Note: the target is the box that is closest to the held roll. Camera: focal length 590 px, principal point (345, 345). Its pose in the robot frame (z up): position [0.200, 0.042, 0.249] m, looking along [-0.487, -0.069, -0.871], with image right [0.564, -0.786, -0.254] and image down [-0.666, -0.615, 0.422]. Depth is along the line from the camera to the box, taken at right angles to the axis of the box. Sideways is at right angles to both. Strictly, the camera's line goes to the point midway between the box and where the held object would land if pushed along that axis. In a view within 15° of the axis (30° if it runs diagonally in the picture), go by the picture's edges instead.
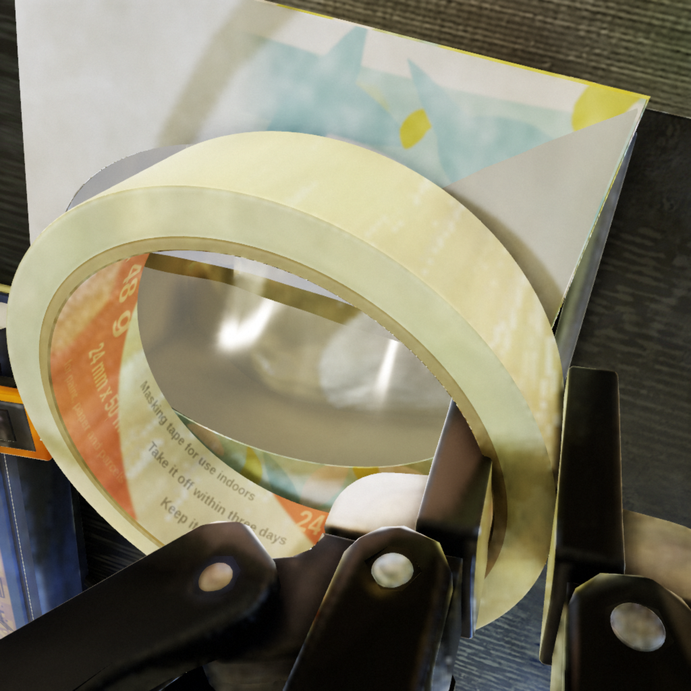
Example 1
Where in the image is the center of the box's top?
(259, 316)
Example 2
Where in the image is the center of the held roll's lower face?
(308, 378)
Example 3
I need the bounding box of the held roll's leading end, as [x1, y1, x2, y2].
[103, 129, 563, 543]
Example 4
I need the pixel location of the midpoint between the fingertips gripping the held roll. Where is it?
(535, 408)
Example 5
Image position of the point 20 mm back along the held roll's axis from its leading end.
(262, 448)
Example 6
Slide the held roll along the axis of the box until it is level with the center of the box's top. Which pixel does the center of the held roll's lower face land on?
(323, 355)
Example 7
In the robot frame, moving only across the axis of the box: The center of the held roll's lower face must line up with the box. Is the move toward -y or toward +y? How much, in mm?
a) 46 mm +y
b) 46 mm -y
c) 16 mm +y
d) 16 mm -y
c
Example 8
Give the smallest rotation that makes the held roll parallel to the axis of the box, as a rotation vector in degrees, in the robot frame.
[-1, 10, 0]
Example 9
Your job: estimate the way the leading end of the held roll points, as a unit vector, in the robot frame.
[0.18, 0.02, -0.98]
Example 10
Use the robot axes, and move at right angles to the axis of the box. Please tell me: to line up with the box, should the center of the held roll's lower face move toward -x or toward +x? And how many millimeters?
-x, 2 mm
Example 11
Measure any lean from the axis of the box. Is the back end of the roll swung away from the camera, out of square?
Yes
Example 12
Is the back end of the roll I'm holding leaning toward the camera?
No.
